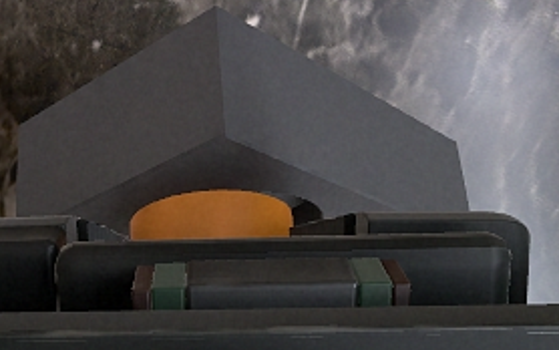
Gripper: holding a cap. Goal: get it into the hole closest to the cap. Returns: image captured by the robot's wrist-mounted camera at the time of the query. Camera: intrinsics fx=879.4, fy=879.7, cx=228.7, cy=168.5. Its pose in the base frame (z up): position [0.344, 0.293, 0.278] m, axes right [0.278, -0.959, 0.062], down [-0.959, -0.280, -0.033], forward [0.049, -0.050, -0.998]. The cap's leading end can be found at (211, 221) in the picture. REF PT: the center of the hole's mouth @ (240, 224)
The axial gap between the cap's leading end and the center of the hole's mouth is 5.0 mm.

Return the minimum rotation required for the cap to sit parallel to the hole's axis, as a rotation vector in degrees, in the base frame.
[0, 1, 0]
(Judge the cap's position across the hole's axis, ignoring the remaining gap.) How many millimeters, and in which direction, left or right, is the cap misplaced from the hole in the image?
6.1 mm, left
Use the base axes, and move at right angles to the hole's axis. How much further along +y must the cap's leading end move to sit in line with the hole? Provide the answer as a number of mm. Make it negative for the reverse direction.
-8.7
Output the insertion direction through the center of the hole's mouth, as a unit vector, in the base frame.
[0.87, 0.30, -0.39]
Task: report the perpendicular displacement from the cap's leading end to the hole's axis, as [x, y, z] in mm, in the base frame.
[-3.5, -8.7, -14.4]
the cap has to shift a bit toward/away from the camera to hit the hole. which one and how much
away, 16.0 mm
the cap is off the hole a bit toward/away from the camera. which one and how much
toward, 16.0 mm
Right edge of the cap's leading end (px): (291, 215)
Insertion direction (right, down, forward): [-0.07, -0.91, 0.42]
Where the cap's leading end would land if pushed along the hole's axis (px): (209, 198)
